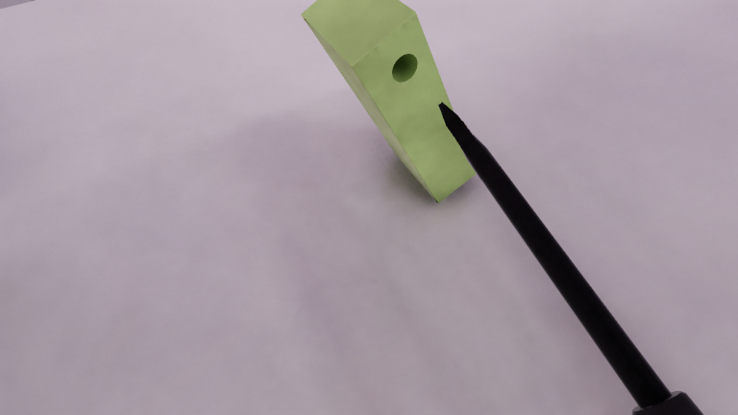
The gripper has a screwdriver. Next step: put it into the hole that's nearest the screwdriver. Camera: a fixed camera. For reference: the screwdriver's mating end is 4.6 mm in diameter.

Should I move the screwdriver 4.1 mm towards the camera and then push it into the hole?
No. Tilt the screwdriver's rear end 9 deg up in the image, pivoting on its leading end. Then make that move, and slide it straight in.

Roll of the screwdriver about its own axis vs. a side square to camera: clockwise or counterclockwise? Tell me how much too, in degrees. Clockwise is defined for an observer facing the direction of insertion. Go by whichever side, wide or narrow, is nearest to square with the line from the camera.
4 deg counterclockwise

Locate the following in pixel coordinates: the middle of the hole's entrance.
[404, 68]

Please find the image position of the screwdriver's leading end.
[441, 104]

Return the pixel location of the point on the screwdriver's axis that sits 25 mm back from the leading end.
[499, 185]

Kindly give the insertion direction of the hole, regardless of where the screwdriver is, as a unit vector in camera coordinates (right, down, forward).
[-0.46, -0.67, 0.59]

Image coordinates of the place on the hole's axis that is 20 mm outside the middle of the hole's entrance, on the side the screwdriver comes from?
[453, 111]

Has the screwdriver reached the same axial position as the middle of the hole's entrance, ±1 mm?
no

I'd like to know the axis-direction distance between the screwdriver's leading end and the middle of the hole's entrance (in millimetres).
12.6

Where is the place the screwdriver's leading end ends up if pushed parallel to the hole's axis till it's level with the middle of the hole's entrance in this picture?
[412, 79]
